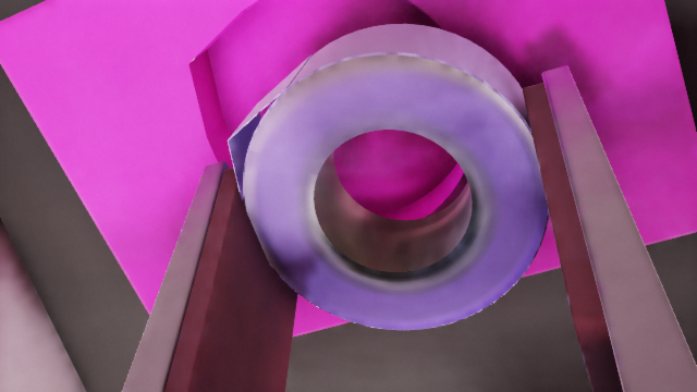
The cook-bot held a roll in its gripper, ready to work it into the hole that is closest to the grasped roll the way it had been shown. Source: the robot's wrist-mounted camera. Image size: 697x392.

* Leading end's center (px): [393, 154]
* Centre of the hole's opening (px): [327, 117]
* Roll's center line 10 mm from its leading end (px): [386, 180]
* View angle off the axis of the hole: 22 deg
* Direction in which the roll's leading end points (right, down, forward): [0.15, -0.43, 0.89]
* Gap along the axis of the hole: 9 mm
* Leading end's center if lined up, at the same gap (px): [318, 134]
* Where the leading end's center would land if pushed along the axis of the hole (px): [397, 135]
